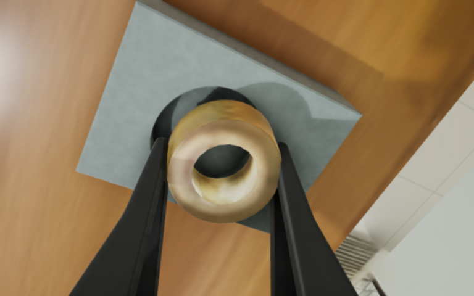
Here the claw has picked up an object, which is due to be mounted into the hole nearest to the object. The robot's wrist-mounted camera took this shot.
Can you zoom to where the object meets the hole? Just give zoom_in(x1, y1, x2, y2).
zoom_in(140, 26, 410, 296)
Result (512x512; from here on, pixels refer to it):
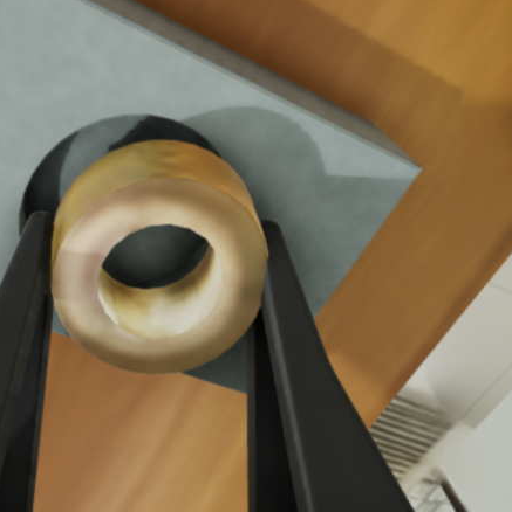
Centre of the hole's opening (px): [127, 220]
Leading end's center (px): [152, 238]
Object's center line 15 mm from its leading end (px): [152, 277]
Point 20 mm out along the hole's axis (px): [131, 270]
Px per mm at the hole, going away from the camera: 4.1
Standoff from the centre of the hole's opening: 3 mm
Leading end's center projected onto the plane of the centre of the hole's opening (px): [150, 231]
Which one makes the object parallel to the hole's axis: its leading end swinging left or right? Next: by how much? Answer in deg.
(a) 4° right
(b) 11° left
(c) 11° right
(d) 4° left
d
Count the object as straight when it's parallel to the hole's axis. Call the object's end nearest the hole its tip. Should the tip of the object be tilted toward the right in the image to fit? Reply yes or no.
no
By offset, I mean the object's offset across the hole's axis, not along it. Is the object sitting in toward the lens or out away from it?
out
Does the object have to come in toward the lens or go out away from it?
in
